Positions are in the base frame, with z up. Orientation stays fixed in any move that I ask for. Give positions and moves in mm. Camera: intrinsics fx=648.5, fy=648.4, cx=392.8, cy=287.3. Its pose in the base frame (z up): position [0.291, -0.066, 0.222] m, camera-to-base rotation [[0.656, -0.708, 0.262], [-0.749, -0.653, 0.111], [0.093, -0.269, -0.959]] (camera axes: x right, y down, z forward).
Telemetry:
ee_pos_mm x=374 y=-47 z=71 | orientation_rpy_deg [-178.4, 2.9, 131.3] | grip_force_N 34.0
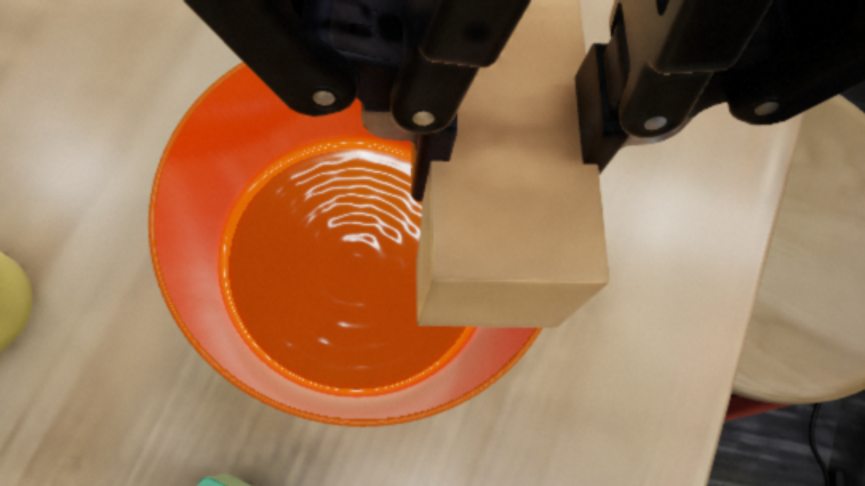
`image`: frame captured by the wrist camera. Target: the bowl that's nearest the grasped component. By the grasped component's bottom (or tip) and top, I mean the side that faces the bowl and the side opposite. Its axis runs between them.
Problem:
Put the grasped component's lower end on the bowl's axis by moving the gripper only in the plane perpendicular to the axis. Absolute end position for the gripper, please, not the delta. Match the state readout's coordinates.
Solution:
x=350 y=-25 z=71
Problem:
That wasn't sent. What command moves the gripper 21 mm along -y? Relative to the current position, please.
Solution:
x=0 y=-21 z=0
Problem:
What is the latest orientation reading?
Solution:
[-178.4, 2.9, 131.3]
